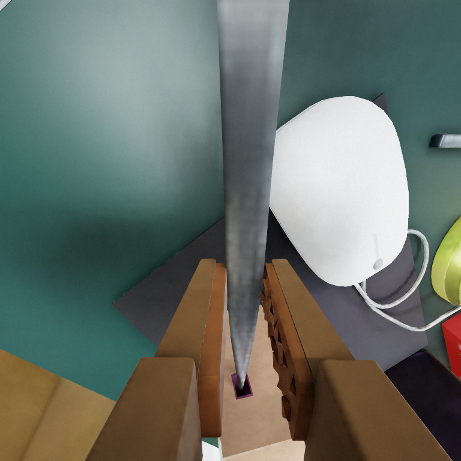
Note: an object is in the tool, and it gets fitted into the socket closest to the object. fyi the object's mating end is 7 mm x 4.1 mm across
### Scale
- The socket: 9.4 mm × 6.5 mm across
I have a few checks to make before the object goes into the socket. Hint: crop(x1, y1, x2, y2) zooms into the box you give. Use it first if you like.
crop(180, 310, 290, 420)
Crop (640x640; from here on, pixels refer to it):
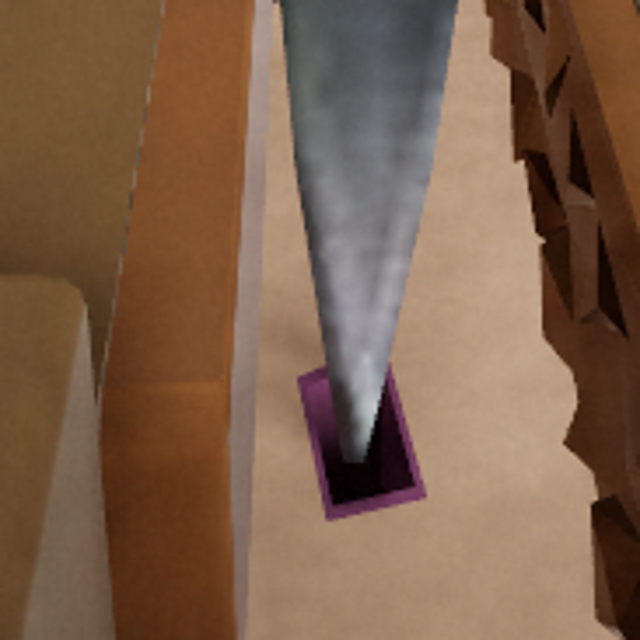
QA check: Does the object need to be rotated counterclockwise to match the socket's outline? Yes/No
Yes
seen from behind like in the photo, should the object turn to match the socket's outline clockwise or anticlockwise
anticlockwise
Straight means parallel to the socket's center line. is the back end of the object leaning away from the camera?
no
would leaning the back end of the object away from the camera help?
yes
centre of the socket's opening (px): (358, 432)
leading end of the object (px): (352, 410)
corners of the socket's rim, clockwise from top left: (305, 381), (382, 365), (415, 486), (332, 506)
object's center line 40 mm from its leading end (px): (361, 113)
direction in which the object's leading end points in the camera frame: [0.01, 0.83, 0.56]
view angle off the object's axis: 22°
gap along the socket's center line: 2 mm
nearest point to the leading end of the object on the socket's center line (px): (358, 418)
